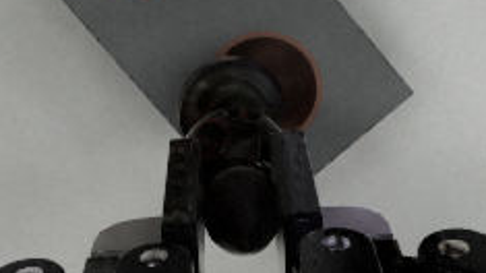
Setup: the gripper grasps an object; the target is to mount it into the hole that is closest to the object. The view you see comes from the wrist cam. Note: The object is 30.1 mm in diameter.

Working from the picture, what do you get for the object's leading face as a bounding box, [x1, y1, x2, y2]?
[178, 54, 284, 158]
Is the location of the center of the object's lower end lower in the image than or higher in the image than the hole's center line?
Lower
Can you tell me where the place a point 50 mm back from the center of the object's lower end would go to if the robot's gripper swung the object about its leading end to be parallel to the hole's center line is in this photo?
[232, 161]
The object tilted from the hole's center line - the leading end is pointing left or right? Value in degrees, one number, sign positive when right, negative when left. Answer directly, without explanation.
-0.3
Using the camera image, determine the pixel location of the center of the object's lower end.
[231, 106]
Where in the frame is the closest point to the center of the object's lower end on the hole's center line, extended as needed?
[264, 93]
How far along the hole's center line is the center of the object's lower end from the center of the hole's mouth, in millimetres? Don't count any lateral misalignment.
Can't tell exactly when looking along the axis: roughly 0 to 8 mm. A side view would help.
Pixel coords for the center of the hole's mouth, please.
[263, 89]
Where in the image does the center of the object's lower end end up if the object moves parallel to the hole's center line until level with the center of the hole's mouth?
[231, 103]
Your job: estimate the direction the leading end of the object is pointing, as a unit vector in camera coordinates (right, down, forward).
[-0.07, -0.14, 0.99]
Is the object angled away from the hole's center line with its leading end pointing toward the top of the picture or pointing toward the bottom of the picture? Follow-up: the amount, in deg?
Up, 2.9°
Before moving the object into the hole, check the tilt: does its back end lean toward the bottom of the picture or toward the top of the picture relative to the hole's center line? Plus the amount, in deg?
Down, 2.9°
